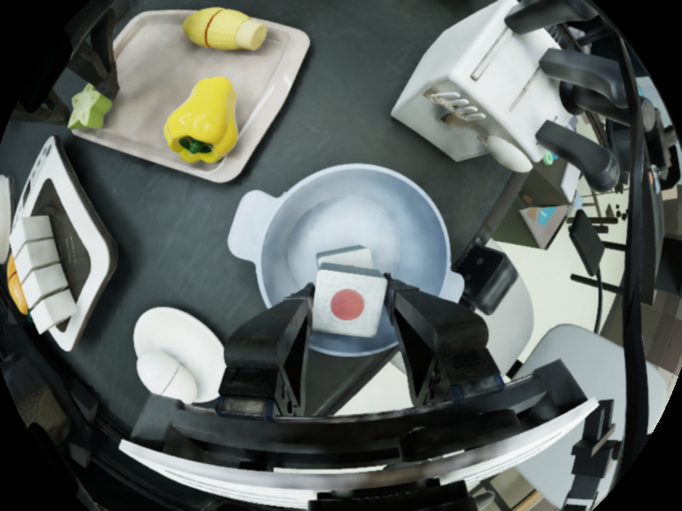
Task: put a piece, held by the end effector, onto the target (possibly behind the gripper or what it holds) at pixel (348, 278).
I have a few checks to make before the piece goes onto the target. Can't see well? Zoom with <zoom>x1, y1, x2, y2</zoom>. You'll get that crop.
<zoom>290, 220, 430, 360</zoom>
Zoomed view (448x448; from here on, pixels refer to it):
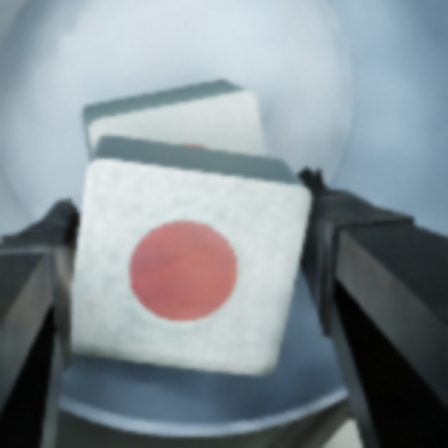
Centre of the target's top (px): x=186, y=185
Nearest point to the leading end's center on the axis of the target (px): x=204, y=206
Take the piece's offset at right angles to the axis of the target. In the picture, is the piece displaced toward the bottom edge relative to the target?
Yes
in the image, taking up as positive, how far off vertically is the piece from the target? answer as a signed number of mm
-5.4 mm
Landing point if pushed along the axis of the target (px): x=165, y=210
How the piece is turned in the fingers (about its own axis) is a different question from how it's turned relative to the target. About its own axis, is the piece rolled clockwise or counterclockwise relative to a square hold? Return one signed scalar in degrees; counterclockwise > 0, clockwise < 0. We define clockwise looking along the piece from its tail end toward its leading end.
-12
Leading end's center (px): x=180, y=234
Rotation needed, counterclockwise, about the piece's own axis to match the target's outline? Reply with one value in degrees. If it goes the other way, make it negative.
+18
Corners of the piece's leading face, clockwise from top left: x=97, y=131, x=291, y=159, x=257, y=327, x=74, y=304
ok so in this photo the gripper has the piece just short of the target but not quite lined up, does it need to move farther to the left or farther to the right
farther to the right
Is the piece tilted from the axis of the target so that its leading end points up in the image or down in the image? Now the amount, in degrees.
0°
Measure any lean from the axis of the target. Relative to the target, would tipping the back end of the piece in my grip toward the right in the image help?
Yes
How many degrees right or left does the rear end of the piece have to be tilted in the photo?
9° right.
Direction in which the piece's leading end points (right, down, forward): [-0.02, -0.16, 0.99]
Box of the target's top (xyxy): [86, 88, 278, 280]
